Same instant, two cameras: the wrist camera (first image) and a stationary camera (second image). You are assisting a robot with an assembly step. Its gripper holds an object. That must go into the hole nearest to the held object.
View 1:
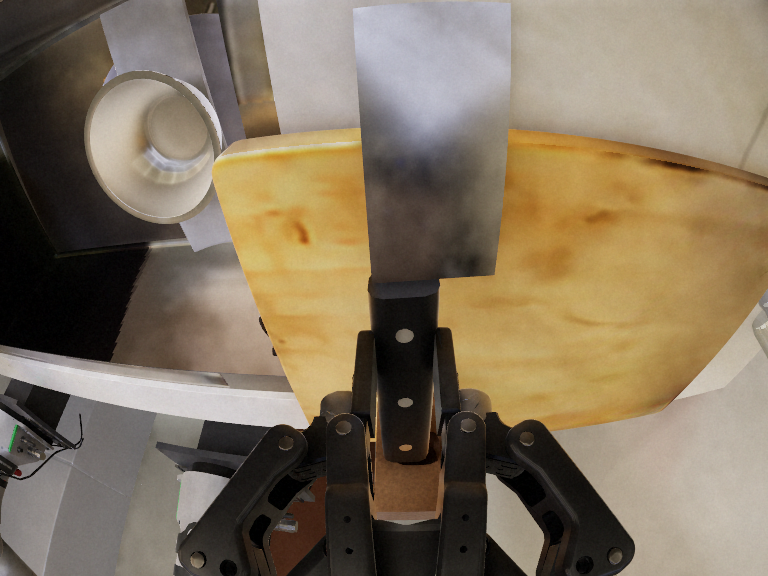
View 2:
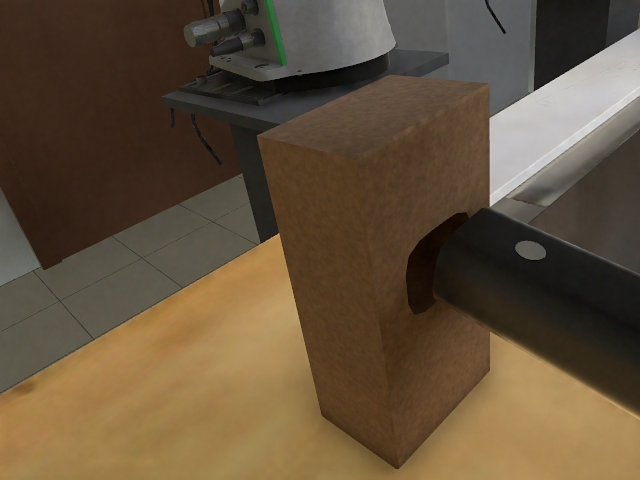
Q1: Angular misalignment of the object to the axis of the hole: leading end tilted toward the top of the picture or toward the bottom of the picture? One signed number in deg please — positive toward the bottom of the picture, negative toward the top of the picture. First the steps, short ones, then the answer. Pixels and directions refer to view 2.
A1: Leading end at [459, 251]
30 mm back along its center line: [570, 307]
If it were straight, that would be at [573, 289]
The difference has a component of 17.7 px toward the bottom of the picture
At about 4.39 px/mm, that's 17.7 / 4.39 = 4.0 mm
Its tail end leans asin(4.0 / 30) = 8° that way, so its leading end points toward the top of the picture
Answer: -8

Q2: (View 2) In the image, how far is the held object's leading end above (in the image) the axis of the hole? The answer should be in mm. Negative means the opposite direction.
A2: 4.3

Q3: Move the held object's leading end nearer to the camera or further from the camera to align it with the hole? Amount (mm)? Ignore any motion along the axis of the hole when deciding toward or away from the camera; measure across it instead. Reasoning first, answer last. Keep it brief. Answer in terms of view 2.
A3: View 2: leading end at [459, 251], hole at [440, 262]
View 1: leading end at [405, 447], hole at [416, 447]
Let g be the gap along the axis, d the offset away from view 2's camera, and s the offset downward in view 2
s ≈ -4.3 mm
In view 2 it looks 3.5 mm out along the axis: 0.87 g + 0.5 d + 0.01 s = 3.5
In view 1 it looks -6.2 mm across the axis (right is positive): -0.81 d + 0.59 s = -6.2
Solving: g = 1.5 mm, d = 4.5 mm
Answer: Nearer, 4.5 mm

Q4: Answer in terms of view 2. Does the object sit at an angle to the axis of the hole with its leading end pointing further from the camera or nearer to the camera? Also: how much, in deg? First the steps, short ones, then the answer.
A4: If it were straight, the object would be seen about 62° from end-on
It's seen about 68° from end-on
Its tail end leans 68 - 62 = 6° further from the camera, so its leading end points nearer to the camera
Answer: Nearer, 6°
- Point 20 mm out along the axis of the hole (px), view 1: [416, 435]
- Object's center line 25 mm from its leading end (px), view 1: [404, 424]
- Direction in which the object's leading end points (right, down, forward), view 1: [0.06, 0.83, 0.56]
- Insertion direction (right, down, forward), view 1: [0.06, 0.71, 0.70]
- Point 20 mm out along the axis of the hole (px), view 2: [512, 288]
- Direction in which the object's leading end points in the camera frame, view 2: [-0.70, -0.42, 0.57]
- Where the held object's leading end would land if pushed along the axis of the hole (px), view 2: [454, 249]
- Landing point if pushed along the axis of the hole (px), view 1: [405, 448]

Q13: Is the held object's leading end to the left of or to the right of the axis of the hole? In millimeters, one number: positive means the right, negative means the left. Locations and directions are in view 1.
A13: -6.2
